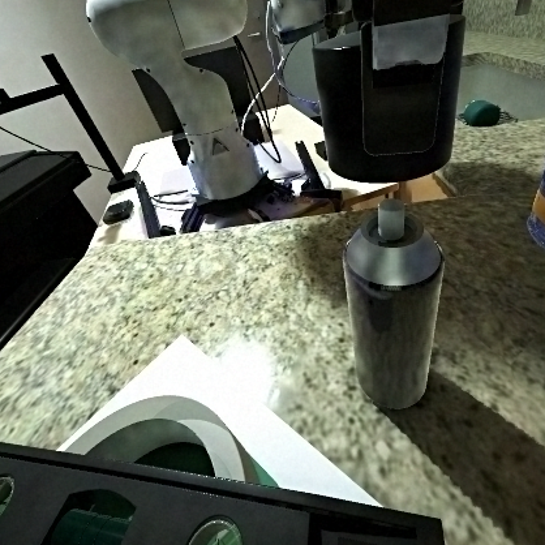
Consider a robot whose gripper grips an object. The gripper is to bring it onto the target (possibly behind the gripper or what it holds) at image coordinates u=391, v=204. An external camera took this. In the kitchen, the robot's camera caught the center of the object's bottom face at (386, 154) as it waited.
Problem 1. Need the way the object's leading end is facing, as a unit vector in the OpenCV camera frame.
[0.19, 0.80, 0.56]
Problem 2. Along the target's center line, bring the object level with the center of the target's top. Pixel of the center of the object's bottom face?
(386, 198)
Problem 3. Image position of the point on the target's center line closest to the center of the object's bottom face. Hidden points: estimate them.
(391, 159)
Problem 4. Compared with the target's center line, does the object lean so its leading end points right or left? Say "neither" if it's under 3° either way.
neither
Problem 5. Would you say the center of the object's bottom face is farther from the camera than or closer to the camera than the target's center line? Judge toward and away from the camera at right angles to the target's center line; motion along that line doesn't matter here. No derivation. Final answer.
farther
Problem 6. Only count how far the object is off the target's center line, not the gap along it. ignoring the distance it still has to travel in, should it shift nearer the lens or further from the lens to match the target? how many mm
nearer the lens, 4.8 mm
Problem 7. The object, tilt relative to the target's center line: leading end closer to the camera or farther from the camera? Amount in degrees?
0°
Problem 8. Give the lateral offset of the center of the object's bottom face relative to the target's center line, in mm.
5.3
